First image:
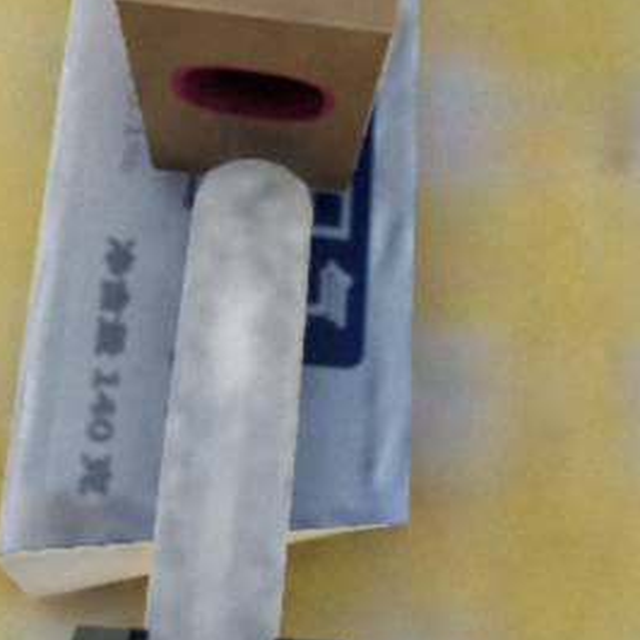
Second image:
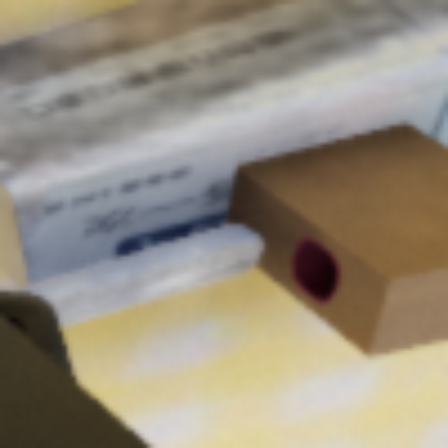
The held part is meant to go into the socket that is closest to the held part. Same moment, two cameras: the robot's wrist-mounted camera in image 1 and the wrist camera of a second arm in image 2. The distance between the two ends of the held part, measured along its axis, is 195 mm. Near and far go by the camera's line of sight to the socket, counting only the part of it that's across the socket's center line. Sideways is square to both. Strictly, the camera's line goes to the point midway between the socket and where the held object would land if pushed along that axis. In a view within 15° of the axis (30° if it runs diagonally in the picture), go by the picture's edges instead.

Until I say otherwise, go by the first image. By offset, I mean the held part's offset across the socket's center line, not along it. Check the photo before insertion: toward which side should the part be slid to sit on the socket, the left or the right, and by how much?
The left, 2 mm
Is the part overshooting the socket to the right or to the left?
right
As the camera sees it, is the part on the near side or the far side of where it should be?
the far side
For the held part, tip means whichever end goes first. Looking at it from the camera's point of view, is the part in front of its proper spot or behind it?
behind
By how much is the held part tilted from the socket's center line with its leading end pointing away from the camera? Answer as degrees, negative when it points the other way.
+3
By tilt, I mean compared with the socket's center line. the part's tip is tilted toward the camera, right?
no
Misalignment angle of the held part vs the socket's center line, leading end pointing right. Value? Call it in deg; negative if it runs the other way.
+1
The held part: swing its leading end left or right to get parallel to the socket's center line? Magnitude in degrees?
left, 1°
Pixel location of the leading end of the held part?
[259, 162]
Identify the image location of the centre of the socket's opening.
[253, 95]
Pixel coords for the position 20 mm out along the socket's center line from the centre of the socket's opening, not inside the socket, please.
[231, 267]
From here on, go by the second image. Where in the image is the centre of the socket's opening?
[315, 270]
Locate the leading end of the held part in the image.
[258, 242]
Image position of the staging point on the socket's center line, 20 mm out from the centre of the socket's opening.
[219, 292]
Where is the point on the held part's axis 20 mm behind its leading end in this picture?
[171, 266]
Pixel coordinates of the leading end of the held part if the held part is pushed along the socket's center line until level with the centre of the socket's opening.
[270, 239]
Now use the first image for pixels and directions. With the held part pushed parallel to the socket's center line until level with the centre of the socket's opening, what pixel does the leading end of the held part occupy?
[262, 143]
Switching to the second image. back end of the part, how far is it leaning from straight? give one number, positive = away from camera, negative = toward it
-2°
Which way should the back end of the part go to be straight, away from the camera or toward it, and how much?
Away from the camera, 2 degrees.
